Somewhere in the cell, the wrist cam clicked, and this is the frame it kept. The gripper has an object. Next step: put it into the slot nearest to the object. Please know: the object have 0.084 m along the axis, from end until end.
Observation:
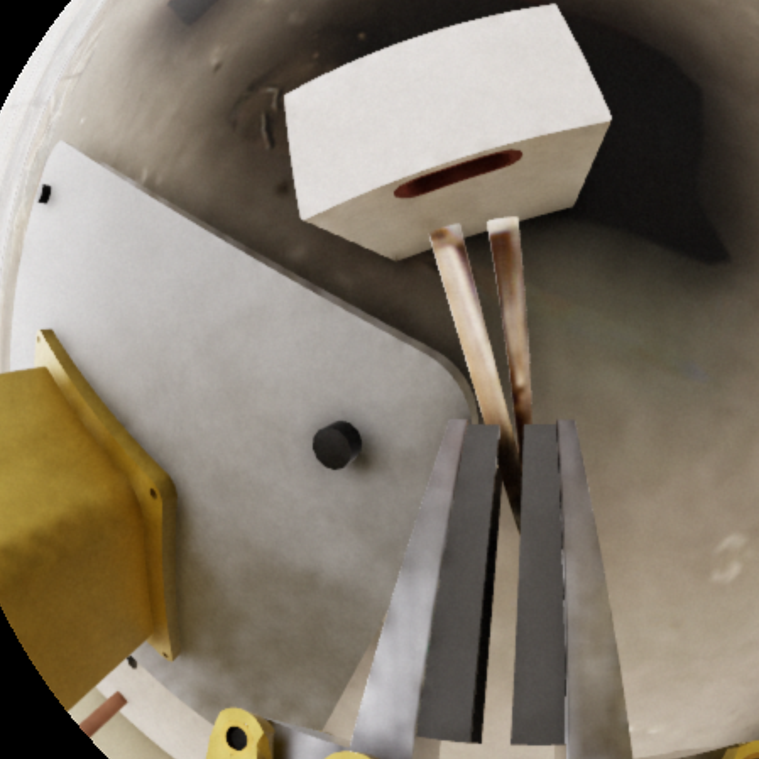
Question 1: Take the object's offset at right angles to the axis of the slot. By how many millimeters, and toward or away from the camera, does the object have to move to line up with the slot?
2.1 mm toward the camera.
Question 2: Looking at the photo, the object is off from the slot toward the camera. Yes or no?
No
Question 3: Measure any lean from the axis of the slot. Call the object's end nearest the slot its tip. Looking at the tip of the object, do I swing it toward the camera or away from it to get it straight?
Away
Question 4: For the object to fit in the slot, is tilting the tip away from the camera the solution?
Yes
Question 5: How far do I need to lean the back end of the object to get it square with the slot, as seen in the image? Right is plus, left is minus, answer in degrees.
5°
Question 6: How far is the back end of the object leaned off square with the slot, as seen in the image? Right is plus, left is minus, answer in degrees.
-5°
